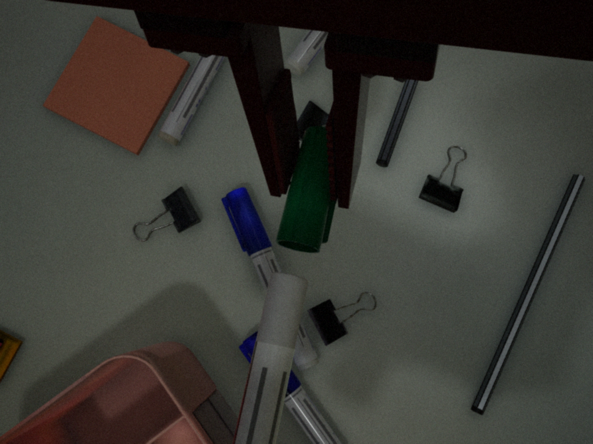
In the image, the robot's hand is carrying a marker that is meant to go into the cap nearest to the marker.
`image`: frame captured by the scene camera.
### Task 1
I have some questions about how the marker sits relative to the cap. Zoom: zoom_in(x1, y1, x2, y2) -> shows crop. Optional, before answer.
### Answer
zoom_in(200, 190, 410, 400)
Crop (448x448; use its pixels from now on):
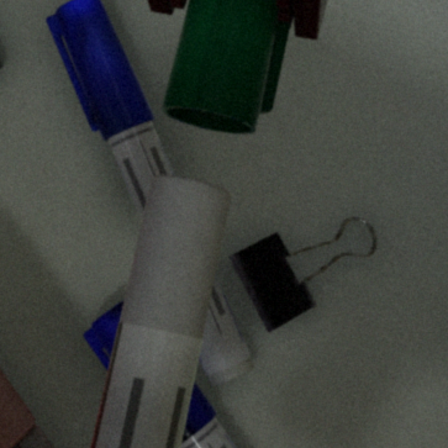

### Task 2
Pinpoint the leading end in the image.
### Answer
[192, 183]

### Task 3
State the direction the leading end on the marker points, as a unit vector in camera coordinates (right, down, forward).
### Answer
[0.21, -0.95, 0.24]

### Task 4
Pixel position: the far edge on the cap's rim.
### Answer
[207, 128]

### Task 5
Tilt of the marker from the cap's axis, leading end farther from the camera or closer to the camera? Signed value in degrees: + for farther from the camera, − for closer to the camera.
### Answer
0

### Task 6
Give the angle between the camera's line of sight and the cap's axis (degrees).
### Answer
79°

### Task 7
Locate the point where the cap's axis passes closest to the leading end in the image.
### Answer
[194, 185]

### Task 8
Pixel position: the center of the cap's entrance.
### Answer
[208, 120]

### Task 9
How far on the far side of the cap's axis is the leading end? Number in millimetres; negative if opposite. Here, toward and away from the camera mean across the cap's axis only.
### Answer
-2.0

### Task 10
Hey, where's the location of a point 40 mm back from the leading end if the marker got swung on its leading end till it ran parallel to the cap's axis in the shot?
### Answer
[135, 433]

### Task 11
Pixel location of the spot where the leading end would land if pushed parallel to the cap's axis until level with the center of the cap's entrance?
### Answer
[207, 117]
